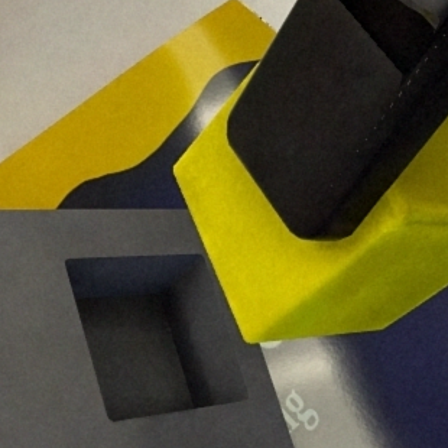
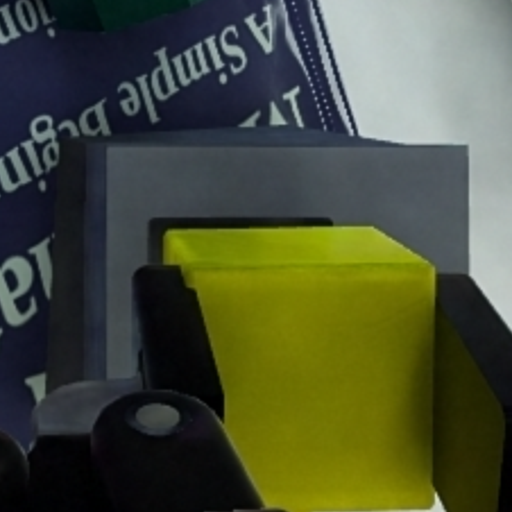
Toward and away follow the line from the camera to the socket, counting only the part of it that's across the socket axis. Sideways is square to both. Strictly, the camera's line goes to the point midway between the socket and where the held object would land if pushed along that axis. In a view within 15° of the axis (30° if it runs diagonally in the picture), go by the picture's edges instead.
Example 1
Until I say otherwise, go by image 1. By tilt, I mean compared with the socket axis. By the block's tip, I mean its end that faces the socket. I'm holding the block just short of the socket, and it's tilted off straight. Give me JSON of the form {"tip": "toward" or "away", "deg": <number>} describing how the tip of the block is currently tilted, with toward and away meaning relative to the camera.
{"tip": "toward", "deg": 5.6}
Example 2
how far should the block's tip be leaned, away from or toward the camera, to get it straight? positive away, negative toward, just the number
+5.6°
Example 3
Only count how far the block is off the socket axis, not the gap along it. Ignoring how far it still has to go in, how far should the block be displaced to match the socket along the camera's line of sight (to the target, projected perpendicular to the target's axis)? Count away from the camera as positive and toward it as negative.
-2.2 mm
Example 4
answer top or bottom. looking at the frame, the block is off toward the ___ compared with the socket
bottom
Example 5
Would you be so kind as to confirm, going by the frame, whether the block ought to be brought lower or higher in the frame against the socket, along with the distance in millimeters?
Higher, 2.2 mm
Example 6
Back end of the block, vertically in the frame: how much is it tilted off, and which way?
3.2°, up
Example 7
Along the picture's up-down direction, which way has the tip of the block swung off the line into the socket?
Downward
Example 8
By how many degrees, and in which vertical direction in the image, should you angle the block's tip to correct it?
3.2° up
